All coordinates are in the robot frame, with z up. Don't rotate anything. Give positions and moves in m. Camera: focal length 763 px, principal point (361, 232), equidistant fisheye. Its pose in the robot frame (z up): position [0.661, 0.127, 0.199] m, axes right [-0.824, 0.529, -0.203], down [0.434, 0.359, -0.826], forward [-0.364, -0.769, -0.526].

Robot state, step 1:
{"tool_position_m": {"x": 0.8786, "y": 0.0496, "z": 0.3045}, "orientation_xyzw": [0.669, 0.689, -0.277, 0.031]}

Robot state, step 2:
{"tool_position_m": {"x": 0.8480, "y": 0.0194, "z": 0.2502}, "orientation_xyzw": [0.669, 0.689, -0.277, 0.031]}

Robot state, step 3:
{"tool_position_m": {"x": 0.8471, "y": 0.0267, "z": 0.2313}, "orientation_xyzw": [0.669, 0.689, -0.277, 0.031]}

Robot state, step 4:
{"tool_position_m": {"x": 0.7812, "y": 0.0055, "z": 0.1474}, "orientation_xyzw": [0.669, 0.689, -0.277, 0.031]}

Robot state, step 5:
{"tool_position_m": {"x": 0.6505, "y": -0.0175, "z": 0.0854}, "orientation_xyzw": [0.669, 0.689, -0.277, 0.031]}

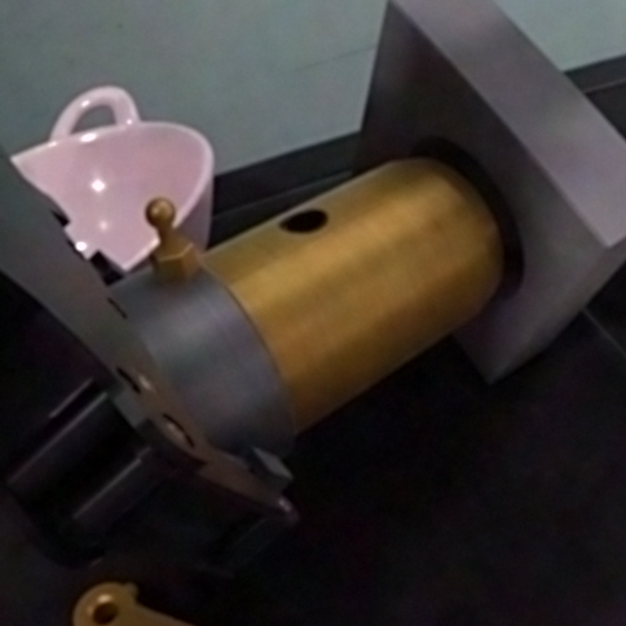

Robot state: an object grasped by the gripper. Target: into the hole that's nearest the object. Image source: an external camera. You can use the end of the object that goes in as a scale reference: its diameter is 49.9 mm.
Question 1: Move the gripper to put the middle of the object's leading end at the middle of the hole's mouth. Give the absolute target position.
{"x": 0.6455, "y": -0.0142, "z": 0.0882}
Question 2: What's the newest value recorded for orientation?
[0.669, 0.689, -0.277, 0.031]
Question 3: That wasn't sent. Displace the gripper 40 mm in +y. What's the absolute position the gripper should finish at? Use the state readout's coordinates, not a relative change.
{"x": 0.6505, "y": 0.0225, "z": 0.0854}
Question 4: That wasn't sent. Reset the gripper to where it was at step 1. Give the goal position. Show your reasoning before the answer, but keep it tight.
Now at {"x": 0.6505, "y": -0.0175, "z": 0.0854}
Move by {"x": 0.2281, "y": 0.0671, "z": 0.2191}
x: 0.6505 + 0.2281 = 0.8786
y: -0.0175 + 0.0671 = 0.0496
z: 0.0854 + 0.2191 = 0.3045
Answer: {"x": 0.8786, "y": 0.0496, "z": 0.3045}
